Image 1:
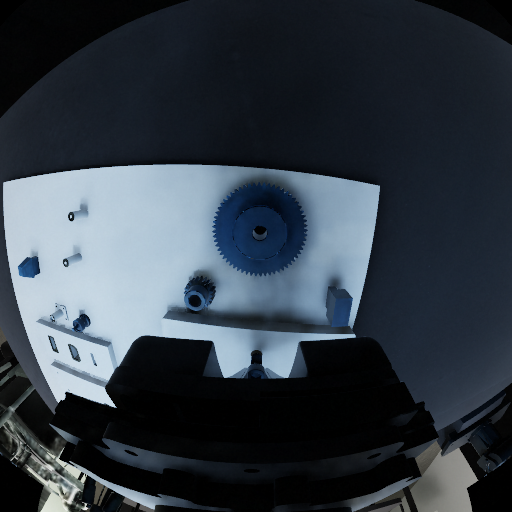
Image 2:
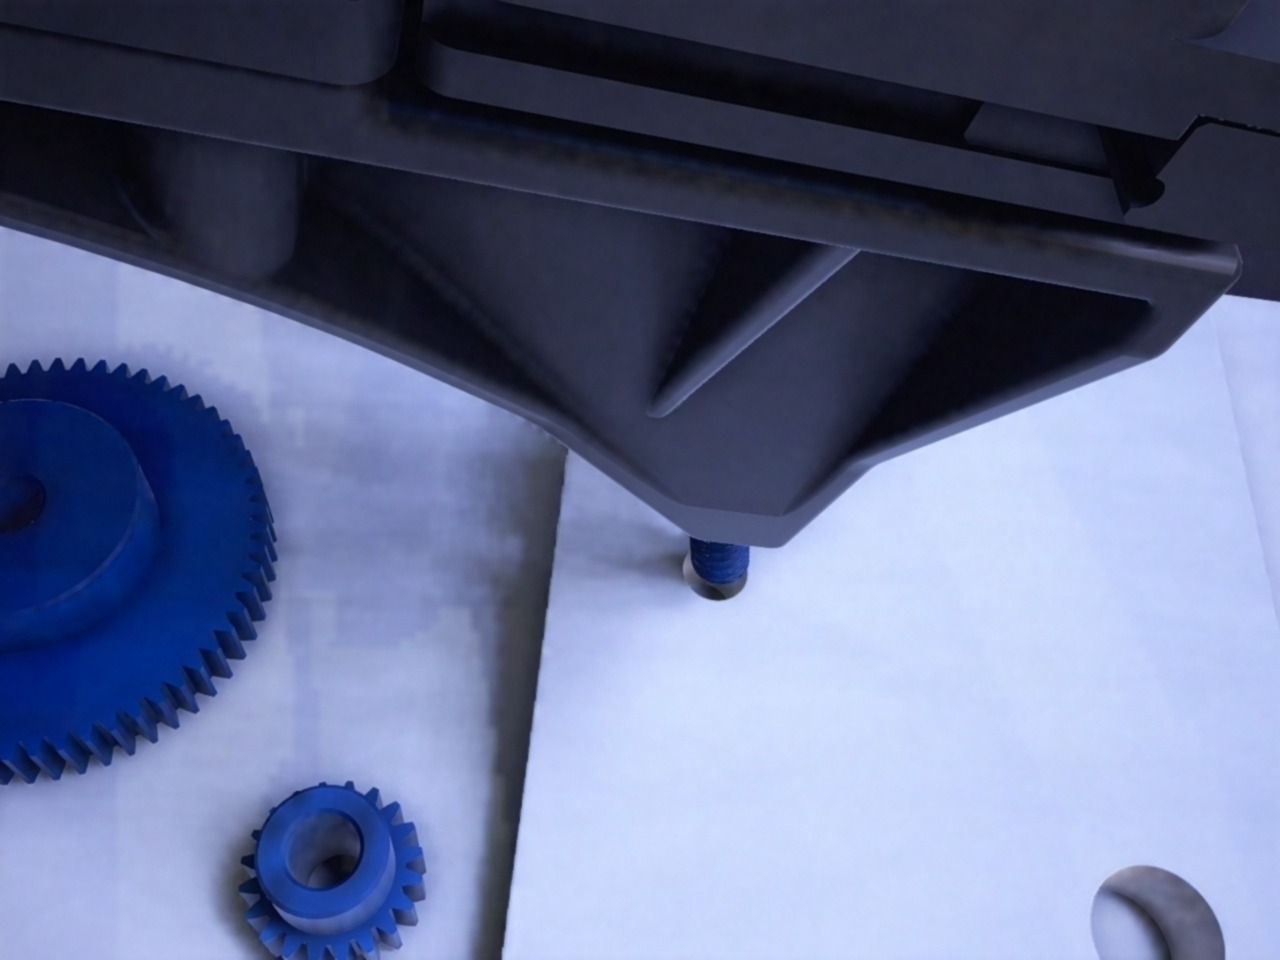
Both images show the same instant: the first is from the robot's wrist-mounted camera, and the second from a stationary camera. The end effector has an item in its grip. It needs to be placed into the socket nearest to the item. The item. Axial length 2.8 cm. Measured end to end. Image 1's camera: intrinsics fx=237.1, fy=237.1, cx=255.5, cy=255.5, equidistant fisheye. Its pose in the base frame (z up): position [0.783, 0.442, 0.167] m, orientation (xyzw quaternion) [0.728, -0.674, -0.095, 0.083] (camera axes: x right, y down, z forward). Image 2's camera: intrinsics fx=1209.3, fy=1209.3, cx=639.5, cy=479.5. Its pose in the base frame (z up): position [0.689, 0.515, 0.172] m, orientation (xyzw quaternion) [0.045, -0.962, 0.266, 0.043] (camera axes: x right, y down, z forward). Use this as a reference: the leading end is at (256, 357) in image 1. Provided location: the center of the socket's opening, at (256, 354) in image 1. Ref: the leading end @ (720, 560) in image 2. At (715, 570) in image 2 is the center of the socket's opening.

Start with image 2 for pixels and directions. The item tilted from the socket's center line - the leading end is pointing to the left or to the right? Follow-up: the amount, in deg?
9.5° right
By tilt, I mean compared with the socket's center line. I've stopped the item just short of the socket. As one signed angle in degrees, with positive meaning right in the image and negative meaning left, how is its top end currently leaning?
-9.5°
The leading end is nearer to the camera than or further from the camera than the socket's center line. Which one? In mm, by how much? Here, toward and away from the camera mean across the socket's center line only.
0.2 mm further
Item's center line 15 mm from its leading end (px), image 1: (256, 367)
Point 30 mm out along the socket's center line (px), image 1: (255, 381)
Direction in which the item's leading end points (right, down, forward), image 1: [0.02, -0.08, 1.00]
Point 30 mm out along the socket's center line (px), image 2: (755, 460)
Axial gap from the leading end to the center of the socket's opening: 3.0 mm
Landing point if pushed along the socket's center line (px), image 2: (716, 569)
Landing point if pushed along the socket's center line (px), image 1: (256, 354)
